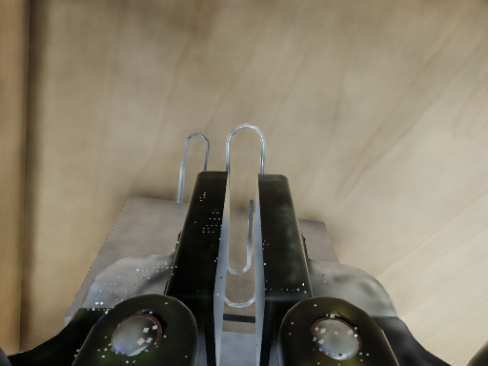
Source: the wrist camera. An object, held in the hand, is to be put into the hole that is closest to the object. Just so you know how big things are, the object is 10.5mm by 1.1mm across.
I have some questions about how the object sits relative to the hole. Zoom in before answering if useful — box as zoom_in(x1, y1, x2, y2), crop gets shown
zoom_in(190, 176, 380, 366)
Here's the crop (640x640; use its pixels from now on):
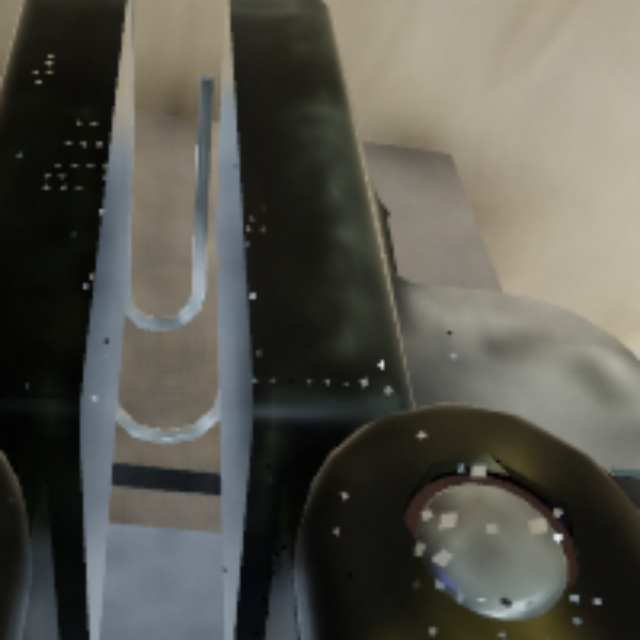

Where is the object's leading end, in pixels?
(165, 443)

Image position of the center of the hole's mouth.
(158, 478)

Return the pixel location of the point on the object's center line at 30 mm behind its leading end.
(174, 89)

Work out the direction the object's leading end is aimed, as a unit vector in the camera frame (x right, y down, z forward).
[-0.03, 0.96, 0.28]

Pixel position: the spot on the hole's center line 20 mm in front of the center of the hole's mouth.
(202, 310)

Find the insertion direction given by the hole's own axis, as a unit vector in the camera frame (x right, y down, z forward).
[-0.18, 0.85, 0.50]

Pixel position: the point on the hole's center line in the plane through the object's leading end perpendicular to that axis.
(173, 421)

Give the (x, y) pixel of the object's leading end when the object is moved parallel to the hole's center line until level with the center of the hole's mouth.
(150, 500)

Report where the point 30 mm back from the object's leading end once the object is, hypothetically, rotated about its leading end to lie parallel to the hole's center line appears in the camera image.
(242, 146)

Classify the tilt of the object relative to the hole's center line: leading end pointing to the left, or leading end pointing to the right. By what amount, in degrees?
right, 11°

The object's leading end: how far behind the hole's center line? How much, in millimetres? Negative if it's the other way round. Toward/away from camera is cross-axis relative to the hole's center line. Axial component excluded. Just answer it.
-2.3

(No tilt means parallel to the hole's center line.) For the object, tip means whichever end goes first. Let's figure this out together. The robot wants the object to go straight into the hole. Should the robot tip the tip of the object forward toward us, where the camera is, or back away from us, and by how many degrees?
Back away from us, 12 degrees.

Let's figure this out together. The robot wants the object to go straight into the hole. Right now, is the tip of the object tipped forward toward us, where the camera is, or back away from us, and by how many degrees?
Forward toward us, 12 degrees.
